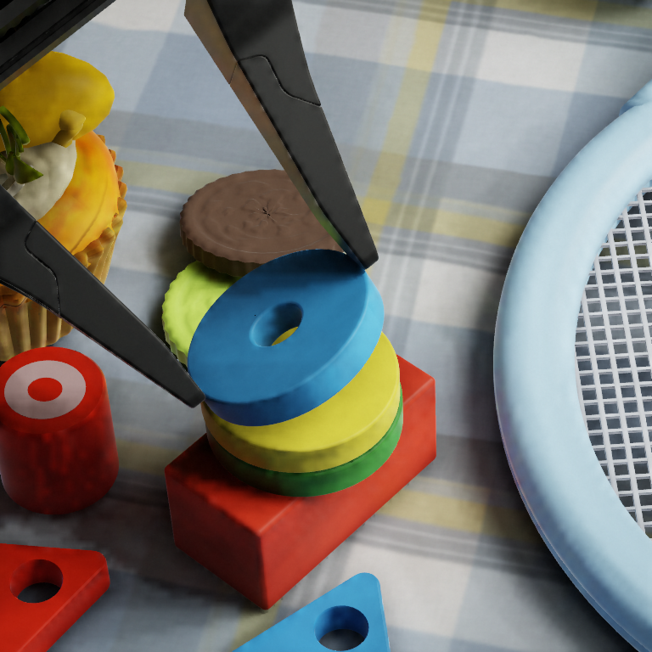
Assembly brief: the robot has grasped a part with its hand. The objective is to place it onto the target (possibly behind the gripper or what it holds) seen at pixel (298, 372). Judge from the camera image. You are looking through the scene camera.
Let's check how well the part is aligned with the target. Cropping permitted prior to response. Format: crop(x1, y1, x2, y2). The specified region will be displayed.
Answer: crop(150, 210, 550, 610)
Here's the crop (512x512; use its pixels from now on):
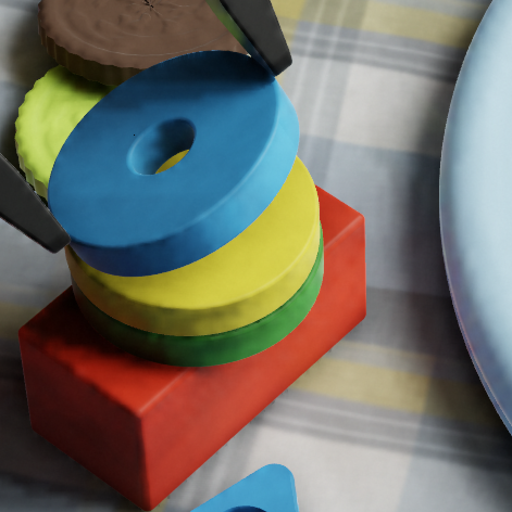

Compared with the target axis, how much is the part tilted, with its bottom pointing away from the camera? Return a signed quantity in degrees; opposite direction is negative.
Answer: -6

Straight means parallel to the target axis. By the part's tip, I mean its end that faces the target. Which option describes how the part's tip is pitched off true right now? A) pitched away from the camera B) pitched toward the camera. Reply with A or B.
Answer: B

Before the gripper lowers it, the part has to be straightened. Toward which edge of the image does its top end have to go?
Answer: Right

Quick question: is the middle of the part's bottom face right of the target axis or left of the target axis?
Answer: left

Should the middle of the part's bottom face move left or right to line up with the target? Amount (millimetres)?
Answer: 0.7 mm right

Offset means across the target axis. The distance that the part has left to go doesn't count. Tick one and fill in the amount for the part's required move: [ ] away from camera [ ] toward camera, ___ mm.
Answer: Away from camera, 2.2 mm

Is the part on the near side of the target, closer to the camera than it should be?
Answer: Yes

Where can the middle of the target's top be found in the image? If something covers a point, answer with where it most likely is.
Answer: (190, 208)

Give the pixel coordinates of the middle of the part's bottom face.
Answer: (183, 176)

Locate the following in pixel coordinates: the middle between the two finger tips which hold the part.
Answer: (179, 153)

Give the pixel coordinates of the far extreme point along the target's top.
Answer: (182, 114)

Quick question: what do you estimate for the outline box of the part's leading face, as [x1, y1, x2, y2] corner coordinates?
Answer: [68, 79, 300, 278]

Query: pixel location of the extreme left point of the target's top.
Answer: (60, 218)

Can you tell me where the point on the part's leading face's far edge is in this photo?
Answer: (182, 90)

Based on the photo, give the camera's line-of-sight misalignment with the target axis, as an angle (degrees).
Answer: 42

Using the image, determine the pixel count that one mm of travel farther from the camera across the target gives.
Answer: 4.4

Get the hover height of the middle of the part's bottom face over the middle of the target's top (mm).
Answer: 10.5

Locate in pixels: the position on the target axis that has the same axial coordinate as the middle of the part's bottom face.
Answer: (187, 167)

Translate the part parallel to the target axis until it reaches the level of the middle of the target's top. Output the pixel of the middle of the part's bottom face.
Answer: (186, 218)

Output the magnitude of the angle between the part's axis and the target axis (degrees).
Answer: 25
